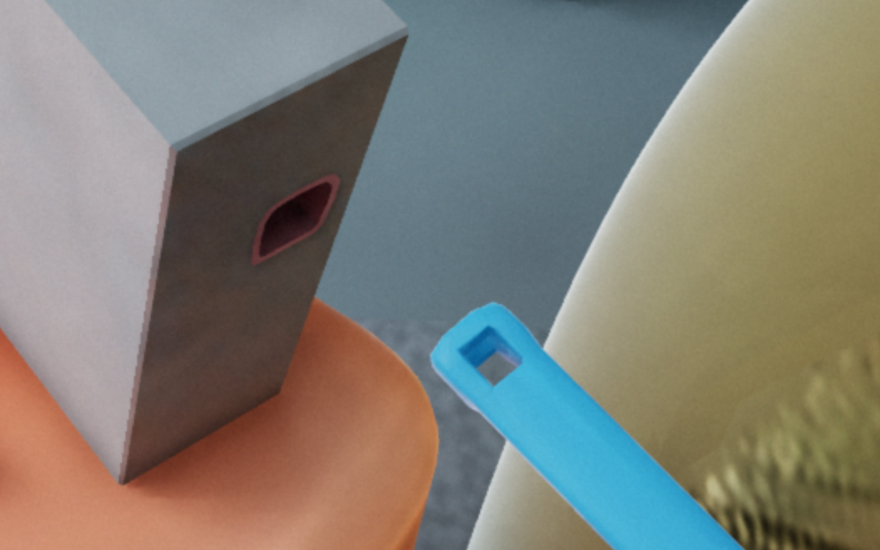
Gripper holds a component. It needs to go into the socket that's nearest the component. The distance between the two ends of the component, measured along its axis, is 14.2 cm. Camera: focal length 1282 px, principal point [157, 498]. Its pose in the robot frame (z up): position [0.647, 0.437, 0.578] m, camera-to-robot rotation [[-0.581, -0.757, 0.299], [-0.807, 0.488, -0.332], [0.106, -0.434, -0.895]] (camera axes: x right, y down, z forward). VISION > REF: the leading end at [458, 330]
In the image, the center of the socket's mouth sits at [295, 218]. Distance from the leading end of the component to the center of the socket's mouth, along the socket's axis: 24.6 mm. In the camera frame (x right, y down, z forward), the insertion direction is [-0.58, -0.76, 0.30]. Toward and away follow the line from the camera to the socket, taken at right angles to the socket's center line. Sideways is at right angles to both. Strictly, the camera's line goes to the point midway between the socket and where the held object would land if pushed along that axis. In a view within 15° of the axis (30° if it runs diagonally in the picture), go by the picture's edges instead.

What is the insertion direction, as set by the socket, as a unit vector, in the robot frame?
[1.00, 0.00, 0.00]
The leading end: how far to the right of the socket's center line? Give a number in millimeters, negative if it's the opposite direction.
4.7
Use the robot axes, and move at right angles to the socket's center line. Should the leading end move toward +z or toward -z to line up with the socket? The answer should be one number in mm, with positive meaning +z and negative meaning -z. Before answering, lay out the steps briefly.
Move to the right ≈ -4.7 mm, along [0.00, -0.82, 0.57]
Move away from the viewer ≈ 10.6 mm, along [0.00, -0.57, -0.82]
z: -4.7 × 0.57 + 10.6 × -0.82 = -11.4 mm
Final answer: -11.4
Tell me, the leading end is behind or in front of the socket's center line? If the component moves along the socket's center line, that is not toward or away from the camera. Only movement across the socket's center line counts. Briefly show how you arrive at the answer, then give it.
Leading end at [458, 330], socket at [295, 218]
Gap along the axis ≈ 24.6 mm
Pushed straight in, it lands at [301, 157]
Its miss has a component of 40.7 px toward the viewer
Scale that way ≈ 3.82 px/mm
Offset = 40.7 / 3.82 = 10.7 mm
Final answer: in front
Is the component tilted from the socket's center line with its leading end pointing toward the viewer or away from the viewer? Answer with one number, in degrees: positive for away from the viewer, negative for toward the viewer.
7
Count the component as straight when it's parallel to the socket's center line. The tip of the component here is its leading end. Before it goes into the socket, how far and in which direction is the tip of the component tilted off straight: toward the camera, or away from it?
7° away from the camera
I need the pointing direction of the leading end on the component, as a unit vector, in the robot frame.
[0.99, -0.04, -0.12]
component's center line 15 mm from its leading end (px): [564, 439]
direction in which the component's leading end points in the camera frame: [-0.55, -0.72, 0.42]
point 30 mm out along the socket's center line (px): [472, 418]
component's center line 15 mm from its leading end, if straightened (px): [563, 446]
